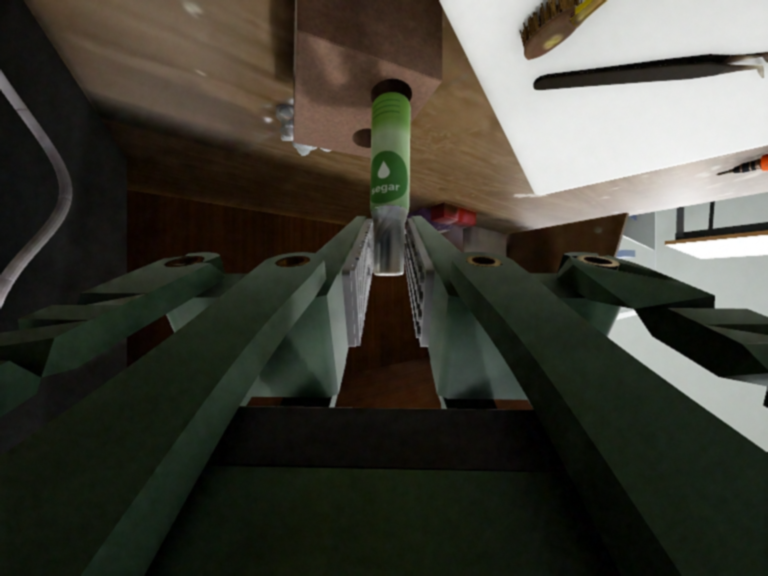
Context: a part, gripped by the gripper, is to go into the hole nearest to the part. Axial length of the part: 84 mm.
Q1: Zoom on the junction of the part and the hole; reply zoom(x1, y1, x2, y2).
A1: zoom(280, 20, 510, 250)
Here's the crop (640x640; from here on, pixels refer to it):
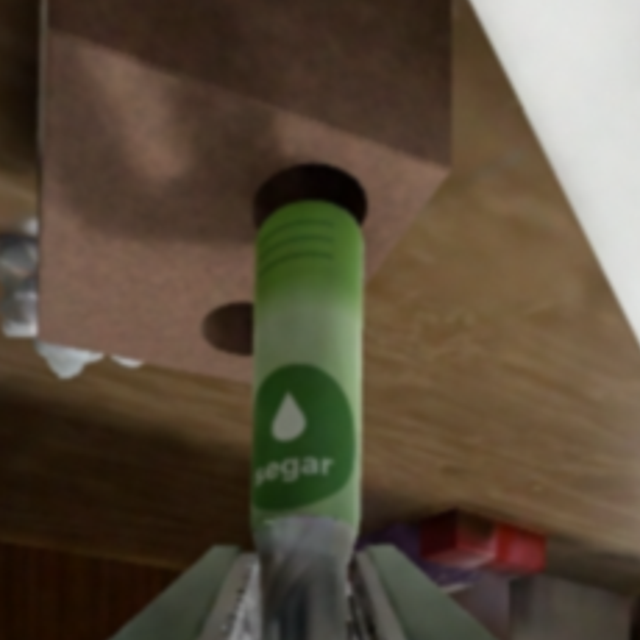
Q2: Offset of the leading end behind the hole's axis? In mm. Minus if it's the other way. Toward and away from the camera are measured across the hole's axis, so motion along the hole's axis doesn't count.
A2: -2.9
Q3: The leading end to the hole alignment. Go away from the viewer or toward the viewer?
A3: away
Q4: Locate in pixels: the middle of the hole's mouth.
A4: (308, 211)
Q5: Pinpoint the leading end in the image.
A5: (308, 238)
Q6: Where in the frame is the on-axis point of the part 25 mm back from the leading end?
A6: (309, 377)
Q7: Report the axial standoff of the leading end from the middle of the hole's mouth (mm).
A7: 7.1 mm
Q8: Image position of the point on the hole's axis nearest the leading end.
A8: (308, 250)
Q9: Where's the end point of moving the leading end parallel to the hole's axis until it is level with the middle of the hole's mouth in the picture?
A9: (308, 199)
